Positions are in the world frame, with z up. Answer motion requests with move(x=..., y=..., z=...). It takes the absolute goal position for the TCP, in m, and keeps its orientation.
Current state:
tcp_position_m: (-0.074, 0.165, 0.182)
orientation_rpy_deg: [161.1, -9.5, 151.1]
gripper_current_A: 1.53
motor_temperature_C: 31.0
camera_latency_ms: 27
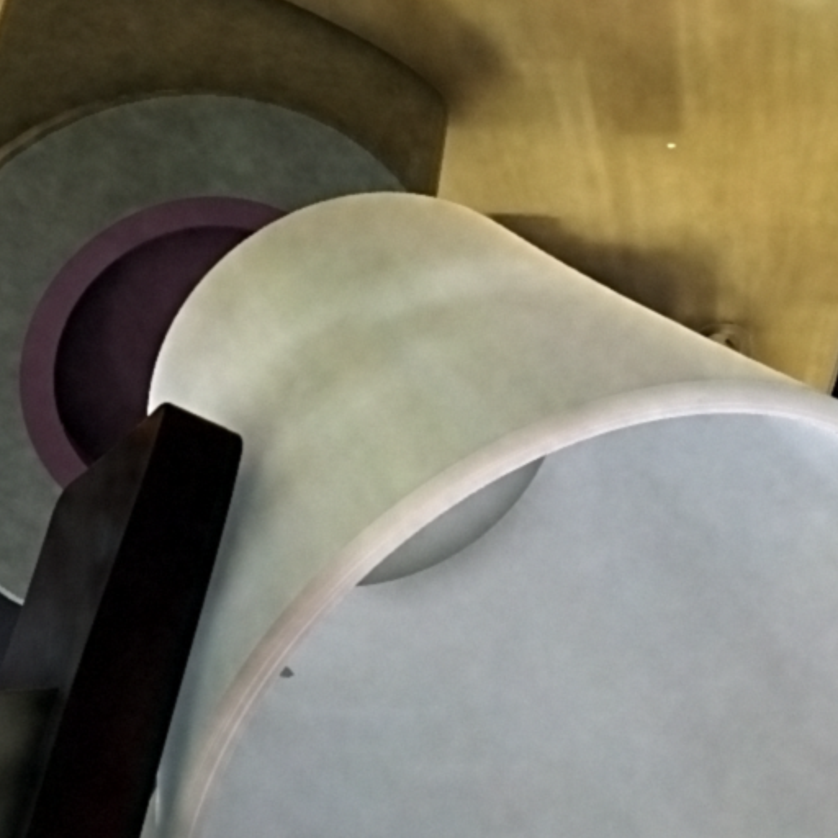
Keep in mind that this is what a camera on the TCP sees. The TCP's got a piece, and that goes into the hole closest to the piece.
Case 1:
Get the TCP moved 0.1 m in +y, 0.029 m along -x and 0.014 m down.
move(x=-0.103, y=0.265, z=0.168)
